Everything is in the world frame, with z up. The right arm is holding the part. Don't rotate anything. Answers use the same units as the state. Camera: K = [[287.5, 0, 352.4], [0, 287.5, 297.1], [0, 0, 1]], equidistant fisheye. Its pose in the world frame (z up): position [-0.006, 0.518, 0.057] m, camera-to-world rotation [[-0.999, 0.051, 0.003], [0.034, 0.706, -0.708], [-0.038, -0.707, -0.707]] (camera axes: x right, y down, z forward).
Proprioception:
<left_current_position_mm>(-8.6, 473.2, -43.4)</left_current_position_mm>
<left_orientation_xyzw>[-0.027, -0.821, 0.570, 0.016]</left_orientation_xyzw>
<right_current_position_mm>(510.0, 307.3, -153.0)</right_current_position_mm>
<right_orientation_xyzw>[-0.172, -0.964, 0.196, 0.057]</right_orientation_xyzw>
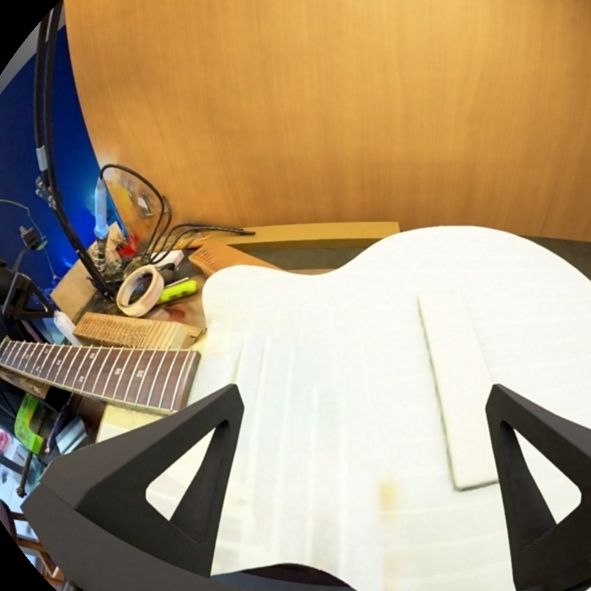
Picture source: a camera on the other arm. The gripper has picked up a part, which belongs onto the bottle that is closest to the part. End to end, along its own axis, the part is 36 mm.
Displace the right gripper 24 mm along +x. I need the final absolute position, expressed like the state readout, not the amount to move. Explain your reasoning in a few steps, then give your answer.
Now at (510.0, 307.3, -153.0)
Move by (24.0, 0.0, 0.0)
x: 510.0 + 24.0 = 534.0
y: 307.3 + 0.0 = 307.3
z: -153.0 + 0.0 = -153.0
So: (534.0, 307.3, -153.0)
